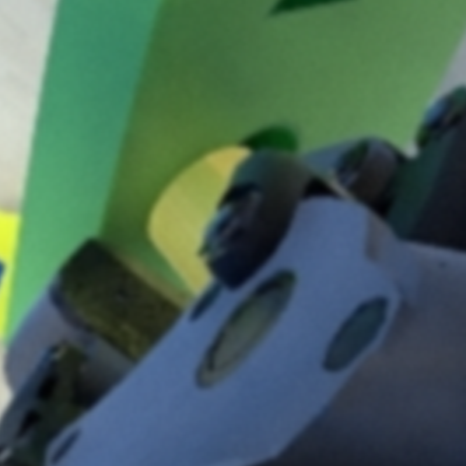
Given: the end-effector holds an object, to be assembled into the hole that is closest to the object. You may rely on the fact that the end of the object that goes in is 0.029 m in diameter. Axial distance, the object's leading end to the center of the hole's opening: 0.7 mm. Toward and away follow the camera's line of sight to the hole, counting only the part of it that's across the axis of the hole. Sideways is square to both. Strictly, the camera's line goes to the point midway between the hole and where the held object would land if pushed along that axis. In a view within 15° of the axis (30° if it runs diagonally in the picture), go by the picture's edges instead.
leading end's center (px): [204, 199]
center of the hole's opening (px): [246, 179]
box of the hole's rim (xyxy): [193, 127, 296, 228]
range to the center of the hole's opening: 18.0 cm
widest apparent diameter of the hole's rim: 133 px
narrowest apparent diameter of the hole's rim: 59 px

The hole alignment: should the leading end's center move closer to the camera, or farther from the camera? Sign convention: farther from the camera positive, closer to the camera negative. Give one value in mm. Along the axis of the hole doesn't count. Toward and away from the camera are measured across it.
8.4
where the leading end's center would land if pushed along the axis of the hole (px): [202, 197]
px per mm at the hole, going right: 4.5
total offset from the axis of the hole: 12.8 mm
